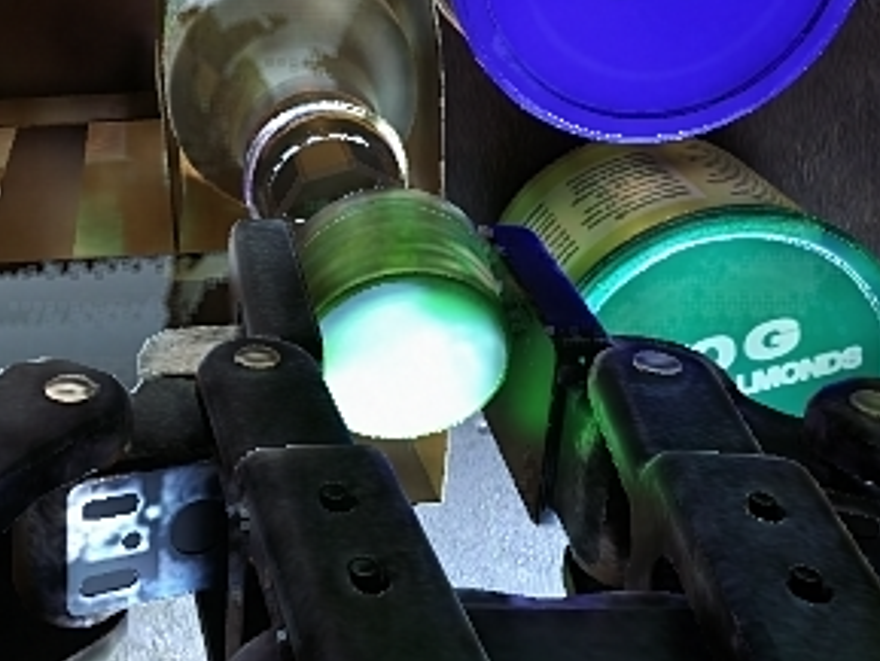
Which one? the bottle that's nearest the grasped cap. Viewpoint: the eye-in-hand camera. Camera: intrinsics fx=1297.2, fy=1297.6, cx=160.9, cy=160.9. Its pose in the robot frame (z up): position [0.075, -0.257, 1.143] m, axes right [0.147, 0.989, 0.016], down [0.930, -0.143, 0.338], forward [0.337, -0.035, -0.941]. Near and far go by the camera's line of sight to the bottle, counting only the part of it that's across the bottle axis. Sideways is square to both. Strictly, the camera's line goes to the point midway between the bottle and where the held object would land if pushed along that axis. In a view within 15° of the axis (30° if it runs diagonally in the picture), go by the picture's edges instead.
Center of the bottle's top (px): (343, 228)
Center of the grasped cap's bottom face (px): (383, 269)
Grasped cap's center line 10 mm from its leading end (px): (394, 318)
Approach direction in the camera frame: [-0.02, -0.34, 0.94]
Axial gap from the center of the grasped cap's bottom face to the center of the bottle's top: 16 mm
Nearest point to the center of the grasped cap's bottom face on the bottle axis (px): (362, 277)
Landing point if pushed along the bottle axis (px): (362, 220)

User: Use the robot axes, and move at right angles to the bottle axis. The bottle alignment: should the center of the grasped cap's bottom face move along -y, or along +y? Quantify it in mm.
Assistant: 3 mm -y

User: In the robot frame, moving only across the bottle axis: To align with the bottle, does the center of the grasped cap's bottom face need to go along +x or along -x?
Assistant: +x

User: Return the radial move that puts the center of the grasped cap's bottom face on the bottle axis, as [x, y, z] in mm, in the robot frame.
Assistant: [0.7, -2.7, 0.0]

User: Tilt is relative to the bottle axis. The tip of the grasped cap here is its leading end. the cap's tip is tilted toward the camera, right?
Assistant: yes

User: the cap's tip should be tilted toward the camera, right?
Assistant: no

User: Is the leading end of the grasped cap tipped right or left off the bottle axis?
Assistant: Right

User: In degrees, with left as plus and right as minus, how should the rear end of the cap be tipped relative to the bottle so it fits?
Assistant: -6°

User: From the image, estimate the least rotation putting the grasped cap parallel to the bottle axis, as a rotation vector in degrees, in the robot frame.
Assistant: [-3, -12, 0]
